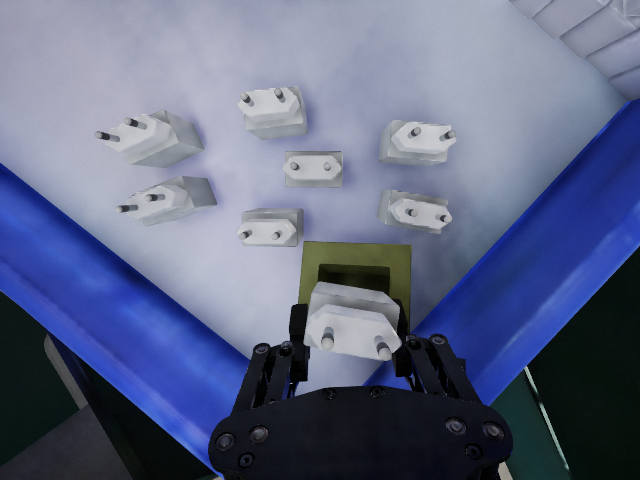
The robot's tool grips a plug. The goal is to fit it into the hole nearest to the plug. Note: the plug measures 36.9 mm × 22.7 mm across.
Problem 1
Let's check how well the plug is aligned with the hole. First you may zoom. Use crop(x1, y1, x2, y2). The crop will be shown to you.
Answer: crop(220, 210, 430, 420)
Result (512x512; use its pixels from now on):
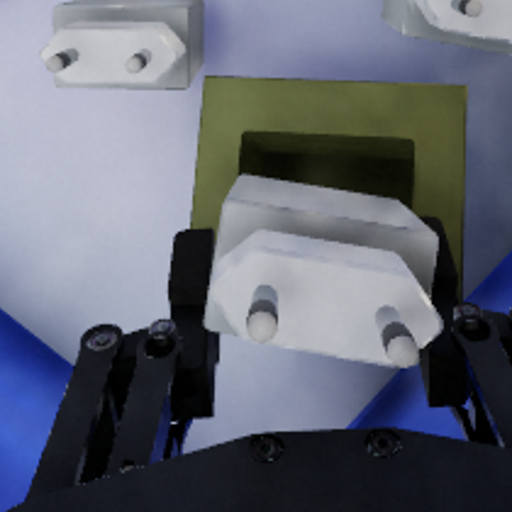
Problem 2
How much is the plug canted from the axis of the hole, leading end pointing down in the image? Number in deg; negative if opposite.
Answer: -12.4
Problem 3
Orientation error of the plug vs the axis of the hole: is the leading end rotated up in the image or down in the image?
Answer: up
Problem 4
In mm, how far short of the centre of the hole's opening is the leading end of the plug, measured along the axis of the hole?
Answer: Hard to tell when looking along the axis: about 0 to 22 mm. A look from the side would settle it.
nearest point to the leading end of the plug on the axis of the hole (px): (318, 187)
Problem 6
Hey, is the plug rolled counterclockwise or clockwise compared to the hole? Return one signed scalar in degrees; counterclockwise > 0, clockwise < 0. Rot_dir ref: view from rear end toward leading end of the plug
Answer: -6.0
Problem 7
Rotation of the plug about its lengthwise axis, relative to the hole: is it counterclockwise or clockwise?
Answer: clockwise
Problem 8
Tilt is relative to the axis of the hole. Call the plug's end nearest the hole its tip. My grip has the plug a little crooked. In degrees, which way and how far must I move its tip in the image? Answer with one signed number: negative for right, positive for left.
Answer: -7.9°
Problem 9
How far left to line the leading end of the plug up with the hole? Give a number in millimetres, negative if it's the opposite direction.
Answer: -1.8
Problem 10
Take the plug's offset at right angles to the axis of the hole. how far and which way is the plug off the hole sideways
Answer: 1.8 mm left
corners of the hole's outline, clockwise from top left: (241, 130), (415, 138), (410, 257), (232, 244)
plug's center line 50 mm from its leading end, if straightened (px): (278, 218)
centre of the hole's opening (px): (323, 191)
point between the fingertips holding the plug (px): (309, 271)
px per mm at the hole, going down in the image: 4.3
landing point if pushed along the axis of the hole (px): (316, 239)
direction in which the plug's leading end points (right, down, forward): [0.05, 0.03, 1.00]
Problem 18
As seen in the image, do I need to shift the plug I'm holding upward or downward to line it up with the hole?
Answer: upward
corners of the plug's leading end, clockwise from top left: (238, 172), (402, 200), (386, 301), (222, 273)
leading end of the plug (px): (311, 236)
